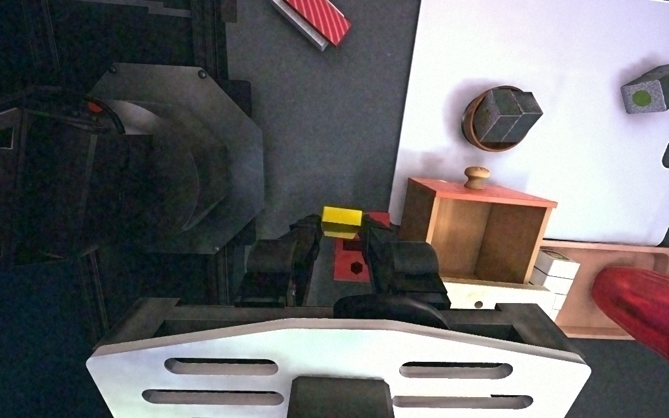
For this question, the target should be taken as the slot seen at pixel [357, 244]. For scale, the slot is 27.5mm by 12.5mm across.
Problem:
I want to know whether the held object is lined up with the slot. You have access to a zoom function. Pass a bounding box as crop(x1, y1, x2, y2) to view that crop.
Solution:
crop(300, 170, 410, 280)
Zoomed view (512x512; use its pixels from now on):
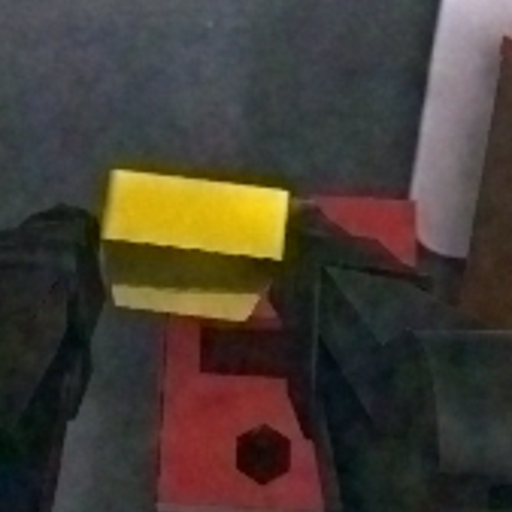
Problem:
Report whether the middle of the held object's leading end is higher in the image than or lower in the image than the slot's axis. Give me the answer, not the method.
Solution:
Higher
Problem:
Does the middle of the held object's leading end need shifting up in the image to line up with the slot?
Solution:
No
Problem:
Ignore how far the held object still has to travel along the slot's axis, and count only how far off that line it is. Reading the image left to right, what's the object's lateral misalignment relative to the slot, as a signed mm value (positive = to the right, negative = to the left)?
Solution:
-17.7 mm
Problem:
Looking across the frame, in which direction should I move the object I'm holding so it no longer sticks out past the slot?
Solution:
To the right.
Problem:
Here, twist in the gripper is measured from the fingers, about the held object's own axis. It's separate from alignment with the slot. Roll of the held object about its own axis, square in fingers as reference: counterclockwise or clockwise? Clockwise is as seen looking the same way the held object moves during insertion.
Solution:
Clockwise
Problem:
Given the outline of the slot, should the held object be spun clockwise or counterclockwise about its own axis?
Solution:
Counterclockwise
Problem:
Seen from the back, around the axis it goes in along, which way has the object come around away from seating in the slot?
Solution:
Clockwise
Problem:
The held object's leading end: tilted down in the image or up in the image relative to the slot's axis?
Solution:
Up
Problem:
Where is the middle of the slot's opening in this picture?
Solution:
x=266, y=346
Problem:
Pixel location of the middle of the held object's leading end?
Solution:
x=182, y=288
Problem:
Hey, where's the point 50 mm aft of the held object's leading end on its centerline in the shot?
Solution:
x=189, y=244
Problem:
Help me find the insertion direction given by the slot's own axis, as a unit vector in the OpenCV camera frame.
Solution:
[0.00, 0.28, 0.96]
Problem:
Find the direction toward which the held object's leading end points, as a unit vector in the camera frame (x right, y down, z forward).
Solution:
[0.00, 0.22, 0.98]
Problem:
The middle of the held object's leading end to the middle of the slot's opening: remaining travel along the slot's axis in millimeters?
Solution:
Hard to tell from nearly end-on: probably 16 to 43 mm. A look from the side would settle it.
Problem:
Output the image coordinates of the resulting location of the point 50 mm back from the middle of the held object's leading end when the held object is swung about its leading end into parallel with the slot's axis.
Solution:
x=186, y=222
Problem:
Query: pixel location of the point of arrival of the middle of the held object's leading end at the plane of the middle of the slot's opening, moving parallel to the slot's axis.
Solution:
x=181, y=312
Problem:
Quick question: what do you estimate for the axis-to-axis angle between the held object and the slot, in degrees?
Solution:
4°
